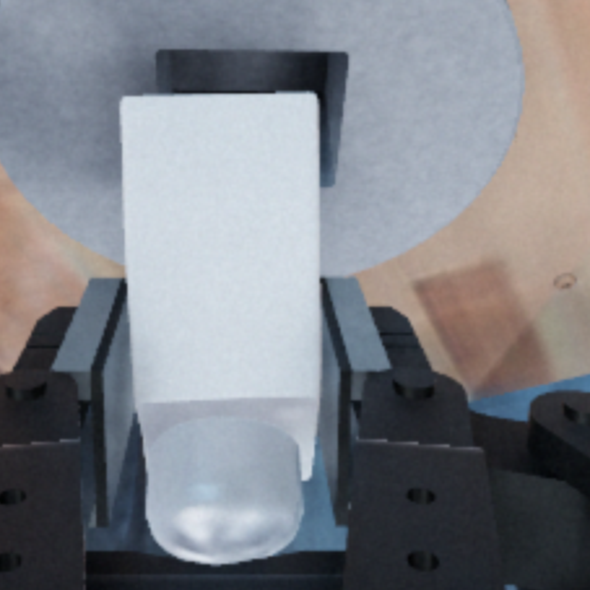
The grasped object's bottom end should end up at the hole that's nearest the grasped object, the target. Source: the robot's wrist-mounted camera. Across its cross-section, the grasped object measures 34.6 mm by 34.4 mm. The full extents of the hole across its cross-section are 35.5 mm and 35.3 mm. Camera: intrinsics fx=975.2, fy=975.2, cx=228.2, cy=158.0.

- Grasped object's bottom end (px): [222, 158]
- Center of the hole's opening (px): [250, 122]
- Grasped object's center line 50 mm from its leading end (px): [221, 401]
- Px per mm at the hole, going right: 5.2
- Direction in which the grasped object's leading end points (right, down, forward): [0.00, -0.74, 0.67]
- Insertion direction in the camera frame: [0.01, -0.69, 0.72]
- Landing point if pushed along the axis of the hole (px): [223, 123]
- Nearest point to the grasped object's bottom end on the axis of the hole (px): [251, 157]
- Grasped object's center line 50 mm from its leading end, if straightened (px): [218, 389]
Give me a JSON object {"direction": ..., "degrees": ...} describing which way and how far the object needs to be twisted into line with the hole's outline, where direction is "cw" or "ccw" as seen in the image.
{"direction": "cw", "degrees": 2}
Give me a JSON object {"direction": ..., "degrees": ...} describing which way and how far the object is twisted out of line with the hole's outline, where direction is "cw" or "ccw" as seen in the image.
{"direction": "ccw", "degrees": 2}
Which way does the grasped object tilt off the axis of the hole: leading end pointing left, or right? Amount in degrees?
Left, 1°
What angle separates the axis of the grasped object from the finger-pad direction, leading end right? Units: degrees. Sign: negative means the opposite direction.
0
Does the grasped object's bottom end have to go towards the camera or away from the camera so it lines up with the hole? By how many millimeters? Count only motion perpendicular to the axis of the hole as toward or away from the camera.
Towards, 0.2 mm
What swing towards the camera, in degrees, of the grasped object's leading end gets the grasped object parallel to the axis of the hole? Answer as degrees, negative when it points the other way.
-4
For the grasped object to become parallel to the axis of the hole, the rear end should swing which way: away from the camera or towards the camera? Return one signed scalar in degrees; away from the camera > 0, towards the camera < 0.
-4
